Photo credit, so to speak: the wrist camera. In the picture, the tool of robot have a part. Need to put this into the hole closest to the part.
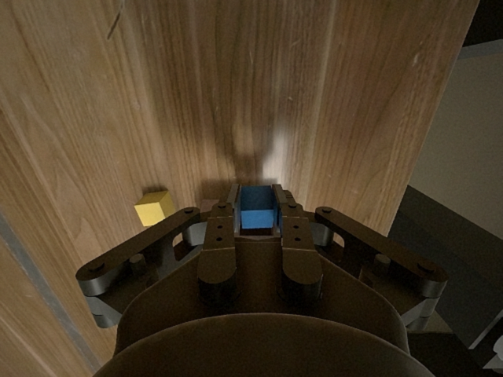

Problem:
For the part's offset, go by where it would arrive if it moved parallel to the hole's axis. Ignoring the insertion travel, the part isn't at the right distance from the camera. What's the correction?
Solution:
Bring it closer to the camera.
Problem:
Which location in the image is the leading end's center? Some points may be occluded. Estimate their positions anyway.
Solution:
(256, 215)
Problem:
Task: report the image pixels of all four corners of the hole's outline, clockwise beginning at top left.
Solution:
(239, 206), (271, 206), (273, 235), (238, 235)
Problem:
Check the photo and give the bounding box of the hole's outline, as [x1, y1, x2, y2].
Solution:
[238, 206, 273, 235]
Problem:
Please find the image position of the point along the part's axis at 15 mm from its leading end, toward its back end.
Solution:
(256, 205)
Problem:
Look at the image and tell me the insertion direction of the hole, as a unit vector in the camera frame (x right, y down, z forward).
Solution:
[0.00, 0.65, 0.76]
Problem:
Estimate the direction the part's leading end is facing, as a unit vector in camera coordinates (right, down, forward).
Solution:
[0.01, 0.67, 0.74]
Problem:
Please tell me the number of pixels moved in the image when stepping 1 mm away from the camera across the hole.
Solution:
1.0
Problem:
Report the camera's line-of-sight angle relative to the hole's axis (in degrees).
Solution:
31
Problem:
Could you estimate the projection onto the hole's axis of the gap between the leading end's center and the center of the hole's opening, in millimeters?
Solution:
3
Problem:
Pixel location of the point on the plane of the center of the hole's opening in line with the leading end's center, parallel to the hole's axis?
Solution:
(256, 217)
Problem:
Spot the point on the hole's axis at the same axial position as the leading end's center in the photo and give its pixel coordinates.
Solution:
(255, 218)
